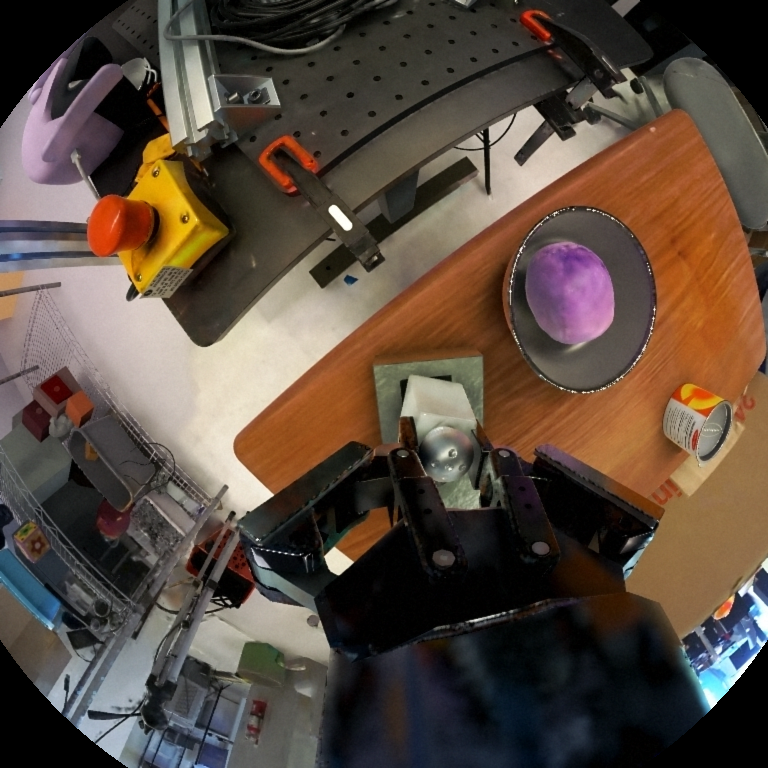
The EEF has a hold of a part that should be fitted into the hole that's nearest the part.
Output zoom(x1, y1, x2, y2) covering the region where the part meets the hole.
zoom(360, 320, 520, 480)
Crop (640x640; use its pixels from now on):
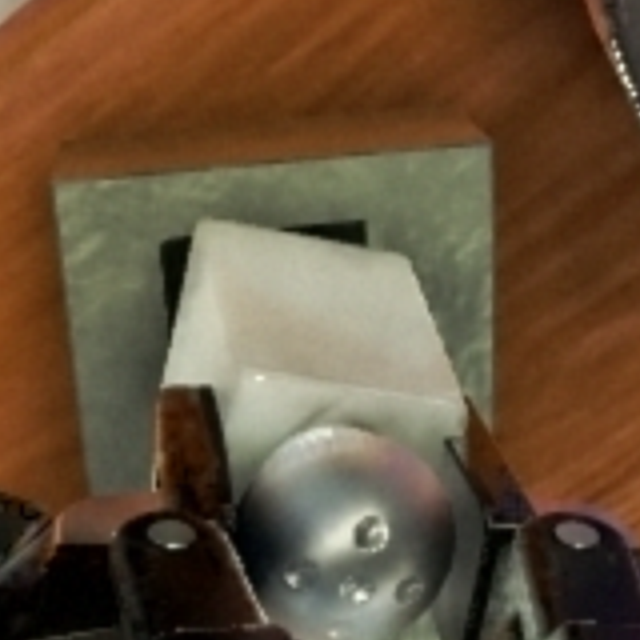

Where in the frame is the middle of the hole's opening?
[278, 333]

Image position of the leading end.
[281, 336]

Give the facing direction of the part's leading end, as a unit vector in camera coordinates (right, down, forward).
[0.03, -0.28, 0.96]

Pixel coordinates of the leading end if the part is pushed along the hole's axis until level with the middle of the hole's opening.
[281, 335]

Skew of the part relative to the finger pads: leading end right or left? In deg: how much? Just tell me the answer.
0 degrees

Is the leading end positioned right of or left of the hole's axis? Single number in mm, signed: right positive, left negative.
0.4

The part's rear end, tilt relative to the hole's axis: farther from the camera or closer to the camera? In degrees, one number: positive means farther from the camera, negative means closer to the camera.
-1

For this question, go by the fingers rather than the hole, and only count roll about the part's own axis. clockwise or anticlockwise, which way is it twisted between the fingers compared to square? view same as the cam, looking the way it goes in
clockwise

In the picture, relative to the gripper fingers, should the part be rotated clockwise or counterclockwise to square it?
It should be rotated counterclockwise.

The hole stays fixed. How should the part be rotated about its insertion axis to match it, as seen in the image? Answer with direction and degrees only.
counterclockwise 16 degrees

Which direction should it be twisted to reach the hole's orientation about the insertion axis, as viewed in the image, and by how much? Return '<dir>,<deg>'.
counterclockwise,16
